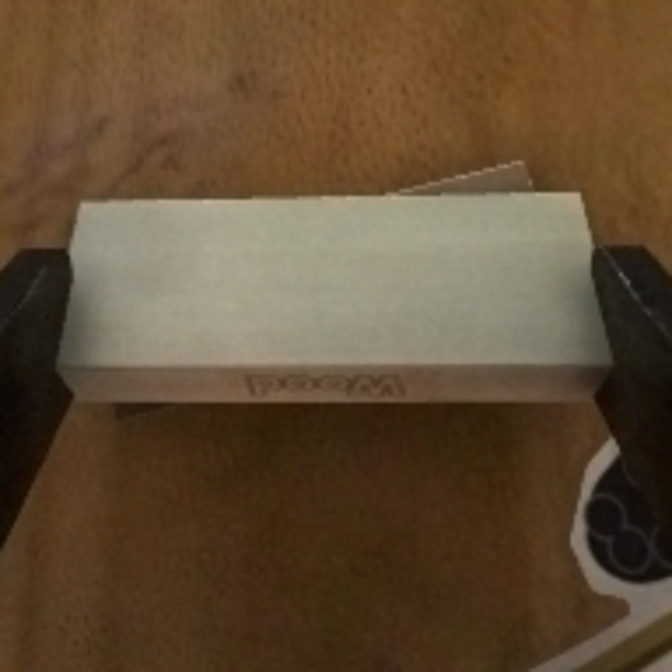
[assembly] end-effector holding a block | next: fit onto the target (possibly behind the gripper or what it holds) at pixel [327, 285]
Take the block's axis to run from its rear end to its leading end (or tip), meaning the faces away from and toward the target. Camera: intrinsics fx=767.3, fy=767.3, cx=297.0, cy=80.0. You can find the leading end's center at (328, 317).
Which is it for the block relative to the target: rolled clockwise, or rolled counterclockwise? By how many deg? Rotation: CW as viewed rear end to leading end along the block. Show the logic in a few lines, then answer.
Across its leading end, its midline runs from (89, 319) to (577, 315)
Matched to the target, that would run from (84, 376) to (559, 261)
So it's rolled about 13° clockwise
Final answer: 13° clockwise
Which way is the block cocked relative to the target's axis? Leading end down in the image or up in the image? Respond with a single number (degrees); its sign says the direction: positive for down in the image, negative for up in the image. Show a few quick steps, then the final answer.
Leading end at (328, 317)
10 mm back along its center line: (326, 289)
If it were straight, that would be at (327, 313)
The difference has a component of 24.8 px up in the image
At about 7.33 px/mm, that's 24.8 / 7.33 = 3.4 mm
Its rear end leans asin(3.4 / 10) = 20° that way, so its leading end points down in the image
Final answer: 20
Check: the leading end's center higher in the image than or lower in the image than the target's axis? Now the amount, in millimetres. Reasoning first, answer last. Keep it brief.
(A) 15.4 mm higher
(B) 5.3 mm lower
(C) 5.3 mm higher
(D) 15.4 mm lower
Leading end at (328, 317), target at (327, 285)
Gap along the axis ≈ 6.6 mm
Pushed straight on, it lands at (329, 319)
Its miss has a component of 33.8 px down in the image
Scale that way ≈ 6.41 px/mm
Offset = 33.8 / 6.41 = 5.3 mm
Final answer: B
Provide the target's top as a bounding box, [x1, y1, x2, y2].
[90, 157, 577, 425]
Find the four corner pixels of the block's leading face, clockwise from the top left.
(103, 245), (560, 238), (597, 402), (72, 403)
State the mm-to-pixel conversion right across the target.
6.1
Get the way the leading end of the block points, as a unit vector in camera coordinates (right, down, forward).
[0.06, 0.64, 0.77]
